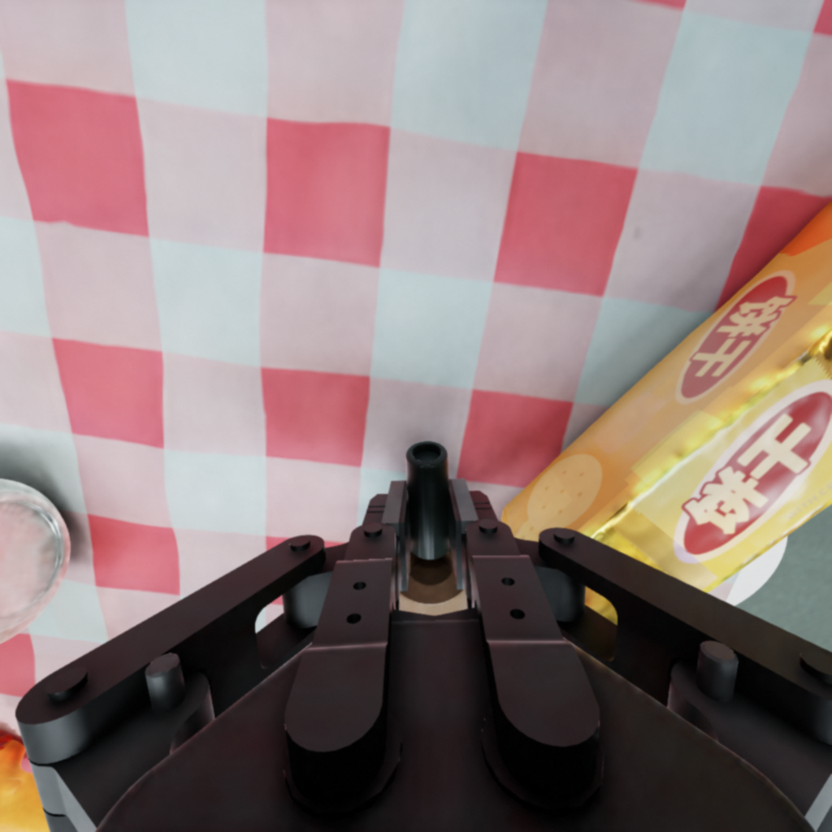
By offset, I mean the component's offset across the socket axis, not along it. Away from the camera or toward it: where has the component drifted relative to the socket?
Away from it
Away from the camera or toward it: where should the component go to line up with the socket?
Toward it
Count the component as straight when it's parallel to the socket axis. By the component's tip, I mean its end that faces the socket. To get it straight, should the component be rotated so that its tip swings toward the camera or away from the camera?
Away from the camera
